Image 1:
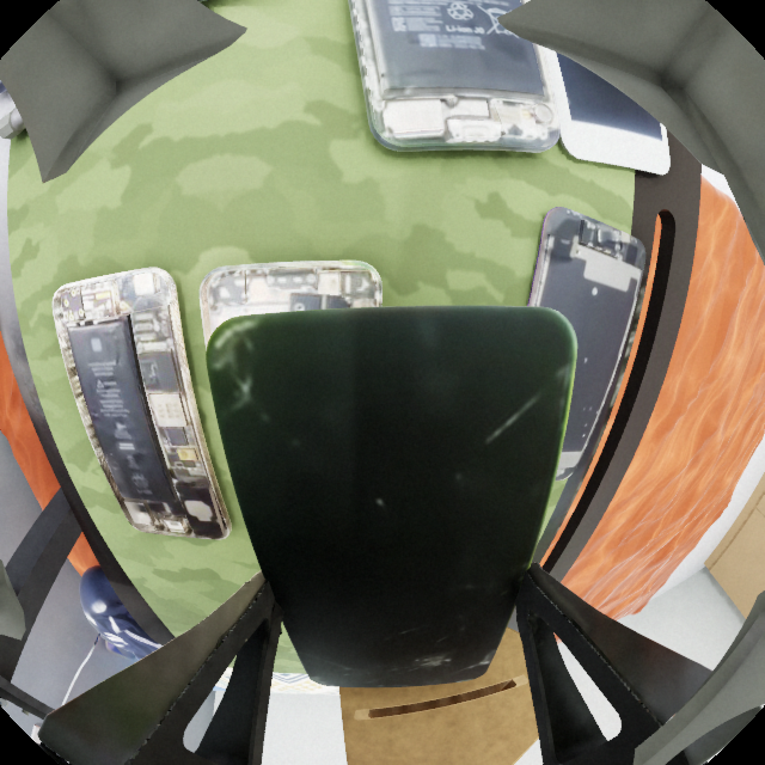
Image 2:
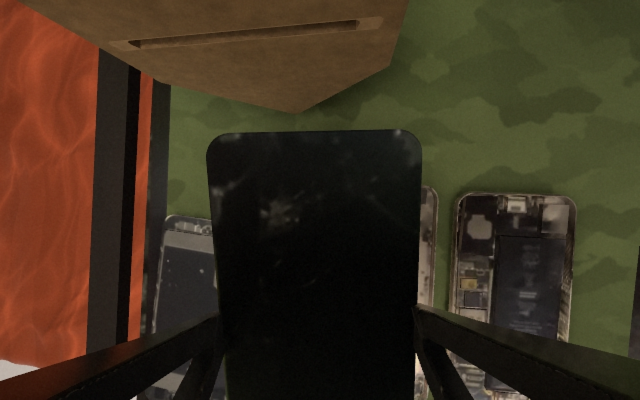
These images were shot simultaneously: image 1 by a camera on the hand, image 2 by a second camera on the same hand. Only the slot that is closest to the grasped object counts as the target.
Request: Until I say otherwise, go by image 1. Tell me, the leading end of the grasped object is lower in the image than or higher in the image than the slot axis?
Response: higher

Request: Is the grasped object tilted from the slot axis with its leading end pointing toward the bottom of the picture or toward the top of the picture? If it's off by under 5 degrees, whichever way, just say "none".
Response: down

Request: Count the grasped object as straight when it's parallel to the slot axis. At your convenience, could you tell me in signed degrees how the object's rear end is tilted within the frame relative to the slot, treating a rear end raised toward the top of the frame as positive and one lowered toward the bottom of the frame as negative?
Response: +7°

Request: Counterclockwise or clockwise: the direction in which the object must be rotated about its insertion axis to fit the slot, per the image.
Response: counterclockwise

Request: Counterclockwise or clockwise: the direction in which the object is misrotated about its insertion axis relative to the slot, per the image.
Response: clockwise

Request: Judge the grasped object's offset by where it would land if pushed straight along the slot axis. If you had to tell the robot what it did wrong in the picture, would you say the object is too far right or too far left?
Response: I'd say it's too far left.

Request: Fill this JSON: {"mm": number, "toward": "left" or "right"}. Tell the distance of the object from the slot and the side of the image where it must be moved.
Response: {"mm": 23, "toward": "right"}

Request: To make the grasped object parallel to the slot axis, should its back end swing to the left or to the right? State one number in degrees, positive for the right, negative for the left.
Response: 1

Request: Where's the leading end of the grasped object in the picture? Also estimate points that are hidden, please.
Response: [398, 685]

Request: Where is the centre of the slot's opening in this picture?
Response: [445, 702]

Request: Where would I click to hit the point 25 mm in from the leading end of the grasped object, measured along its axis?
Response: [398, 663]

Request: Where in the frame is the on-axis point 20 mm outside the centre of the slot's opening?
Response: [450, 693]

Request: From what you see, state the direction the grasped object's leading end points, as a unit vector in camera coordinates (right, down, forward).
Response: [0.03, 0.95, 0.31]

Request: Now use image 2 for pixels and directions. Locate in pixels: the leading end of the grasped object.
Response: [313, 130]

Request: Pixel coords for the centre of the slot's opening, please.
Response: [239, 35]

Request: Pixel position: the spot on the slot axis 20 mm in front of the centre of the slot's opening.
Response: [241, 98]

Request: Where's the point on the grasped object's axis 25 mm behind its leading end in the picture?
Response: [315, 203]

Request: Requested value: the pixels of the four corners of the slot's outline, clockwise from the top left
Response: [125, 40], [358, 19], [358, 29], [137, 49]

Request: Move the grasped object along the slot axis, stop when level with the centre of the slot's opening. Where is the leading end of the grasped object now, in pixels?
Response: [312, 41]

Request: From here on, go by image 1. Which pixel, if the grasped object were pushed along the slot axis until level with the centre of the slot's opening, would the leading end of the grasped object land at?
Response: [397, 698]
